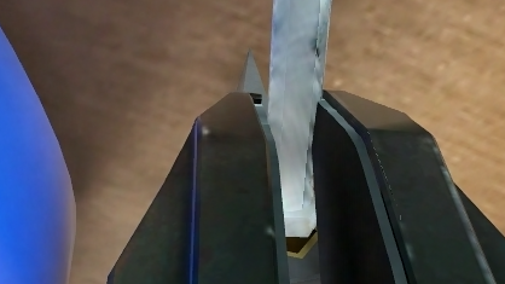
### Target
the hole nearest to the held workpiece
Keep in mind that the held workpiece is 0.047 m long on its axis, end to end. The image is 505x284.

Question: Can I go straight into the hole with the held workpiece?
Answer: Not yet. Swing the held workpiece's back end 12° to the right and 11° further from the camera, pivoting on its leading end. Move the held workpiece 2.2 mm to the left. Then slide it straight in.
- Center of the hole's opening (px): [269, 220]
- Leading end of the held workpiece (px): [286, 215]
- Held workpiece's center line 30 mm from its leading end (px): [298, 47]
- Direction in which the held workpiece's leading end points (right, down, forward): [0.00, 0.86, 0.52]
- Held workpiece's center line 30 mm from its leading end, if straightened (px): [349, 43]
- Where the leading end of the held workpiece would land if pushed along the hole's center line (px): [283, 224]
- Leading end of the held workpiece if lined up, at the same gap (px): [273, 211]
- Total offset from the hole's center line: 2.2 mm
